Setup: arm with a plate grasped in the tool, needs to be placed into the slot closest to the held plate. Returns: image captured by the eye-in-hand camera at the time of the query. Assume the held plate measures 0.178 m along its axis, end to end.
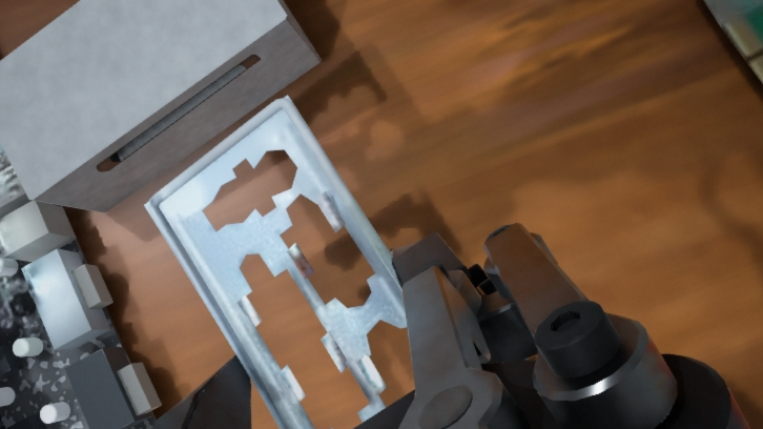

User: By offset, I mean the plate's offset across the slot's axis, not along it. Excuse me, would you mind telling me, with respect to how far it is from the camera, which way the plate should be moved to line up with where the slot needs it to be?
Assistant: Farther from the camera

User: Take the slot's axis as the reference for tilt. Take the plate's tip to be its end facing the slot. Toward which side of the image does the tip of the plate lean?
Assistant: Left

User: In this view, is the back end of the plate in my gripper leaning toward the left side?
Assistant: No
